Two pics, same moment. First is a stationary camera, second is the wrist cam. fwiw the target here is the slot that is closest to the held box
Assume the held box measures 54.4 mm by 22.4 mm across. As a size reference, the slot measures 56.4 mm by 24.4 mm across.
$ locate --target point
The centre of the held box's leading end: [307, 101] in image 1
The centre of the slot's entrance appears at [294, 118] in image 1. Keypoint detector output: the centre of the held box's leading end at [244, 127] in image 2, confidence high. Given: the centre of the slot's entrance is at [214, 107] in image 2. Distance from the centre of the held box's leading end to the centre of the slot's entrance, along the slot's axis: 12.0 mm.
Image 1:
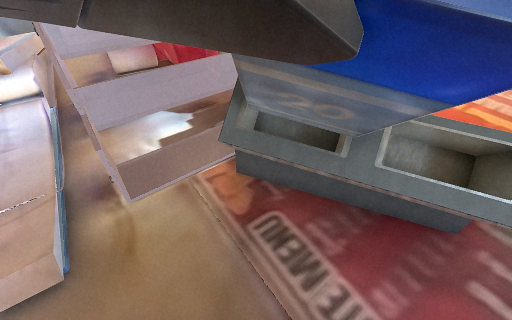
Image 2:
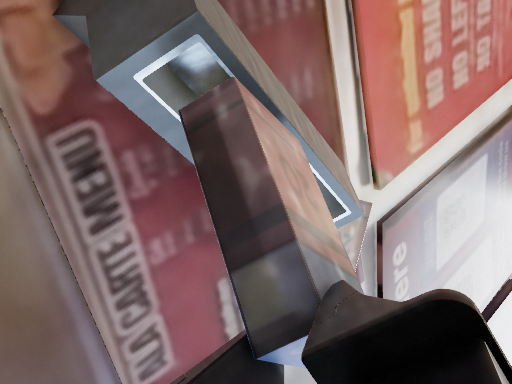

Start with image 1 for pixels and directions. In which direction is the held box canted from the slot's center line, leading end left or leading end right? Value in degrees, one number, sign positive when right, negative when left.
-8

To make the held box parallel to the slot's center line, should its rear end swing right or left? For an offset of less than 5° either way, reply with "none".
left

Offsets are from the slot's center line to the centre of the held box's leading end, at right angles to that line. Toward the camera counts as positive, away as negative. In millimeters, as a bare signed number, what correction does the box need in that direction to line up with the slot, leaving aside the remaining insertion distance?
5.2

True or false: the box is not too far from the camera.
False

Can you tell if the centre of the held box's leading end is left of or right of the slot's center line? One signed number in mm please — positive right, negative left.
6.5

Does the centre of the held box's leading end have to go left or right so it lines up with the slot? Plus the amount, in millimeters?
left, 6.5 mm

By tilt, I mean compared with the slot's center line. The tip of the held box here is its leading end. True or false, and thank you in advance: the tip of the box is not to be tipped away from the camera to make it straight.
True

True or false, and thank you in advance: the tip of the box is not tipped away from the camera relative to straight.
False

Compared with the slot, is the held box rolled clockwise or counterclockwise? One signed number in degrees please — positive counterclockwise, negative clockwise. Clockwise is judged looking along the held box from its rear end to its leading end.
1
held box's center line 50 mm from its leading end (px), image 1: [339, 50]
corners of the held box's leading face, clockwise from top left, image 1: [260, 64], [368, 93], [356, 138], [247, 108]
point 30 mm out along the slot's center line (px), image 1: [292, 99]
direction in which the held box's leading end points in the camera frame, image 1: [0.05, 0.02, 1.00]
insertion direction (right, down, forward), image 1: [0.19, 0.08, 0.98]
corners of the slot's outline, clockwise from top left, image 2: [140, 80], [199, 41], [277, 131], [227, 160]
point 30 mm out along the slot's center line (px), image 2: [232, 167]
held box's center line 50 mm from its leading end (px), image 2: [289, 248]
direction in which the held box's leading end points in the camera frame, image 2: [-0.30, -0.83, 0.48]
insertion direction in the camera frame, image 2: [-0.24, -0.76, 0.61]
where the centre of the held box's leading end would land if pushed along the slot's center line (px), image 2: [236, 105]
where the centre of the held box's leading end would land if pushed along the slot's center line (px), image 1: [306, 108]

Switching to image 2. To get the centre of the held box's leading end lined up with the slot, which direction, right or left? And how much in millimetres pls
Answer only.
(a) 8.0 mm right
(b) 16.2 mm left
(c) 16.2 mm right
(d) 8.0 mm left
d
